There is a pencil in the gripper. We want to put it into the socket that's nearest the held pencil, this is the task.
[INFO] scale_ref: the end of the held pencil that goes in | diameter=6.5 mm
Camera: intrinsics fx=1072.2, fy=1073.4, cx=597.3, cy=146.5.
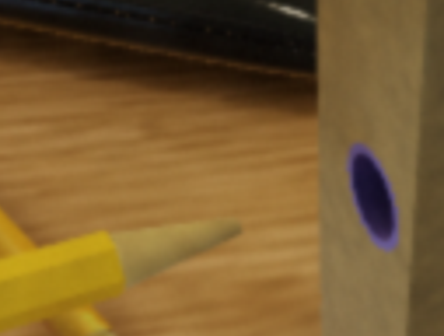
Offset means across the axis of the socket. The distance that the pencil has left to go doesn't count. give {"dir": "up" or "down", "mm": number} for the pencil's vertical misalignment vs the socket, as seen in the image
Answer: {"dir": "up", "mm": 2}
